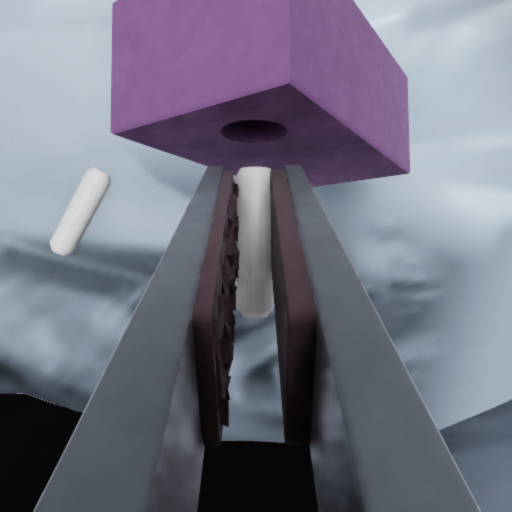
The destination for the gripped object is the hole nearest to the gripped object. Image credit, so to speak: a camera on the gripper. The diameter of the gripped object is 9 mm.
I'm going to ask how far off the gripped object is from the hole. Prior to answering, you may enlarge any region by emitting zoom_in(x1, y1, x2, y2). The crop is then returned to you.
zoom_in(90, 60, 360, 330)
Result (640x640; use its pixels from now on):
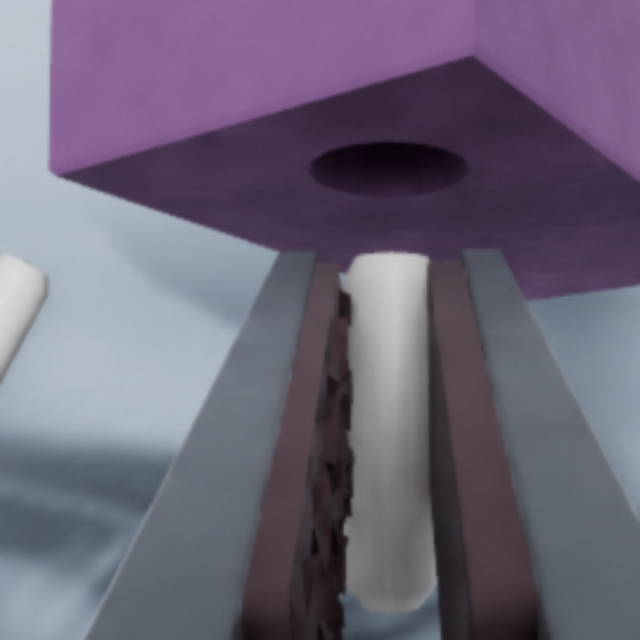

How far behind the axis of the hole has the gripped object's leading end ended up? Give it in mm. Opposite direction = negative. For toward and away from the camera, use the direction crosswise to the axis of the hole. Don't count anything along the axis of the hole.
0.0

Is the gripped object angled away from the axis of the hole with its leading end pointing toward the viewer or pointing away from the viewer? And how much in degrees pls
7° toward

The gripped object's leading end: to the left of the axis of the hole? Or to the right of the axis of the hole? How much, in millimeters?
0.2 mm right

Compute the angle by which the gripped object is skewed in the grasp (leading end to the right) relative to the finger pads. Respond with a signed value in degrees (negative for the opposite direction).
1
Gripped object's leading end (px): [391, 252]
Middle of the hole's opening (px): [388, 171]
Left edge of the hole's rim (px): [307, 171]
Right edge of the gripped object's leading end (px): [433, 252]
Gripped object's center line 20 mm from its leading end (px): [391, 470]
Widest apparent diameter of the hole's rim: 162 px
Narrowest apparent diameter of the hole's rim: 55 px
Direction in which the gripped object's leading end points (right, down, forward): [0.00, -1.00, -0.05]
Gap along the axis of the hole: 7.6 mm
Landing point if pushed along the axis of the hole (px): [391, 171]
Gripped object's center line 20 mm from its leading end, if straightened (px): [392, 470]
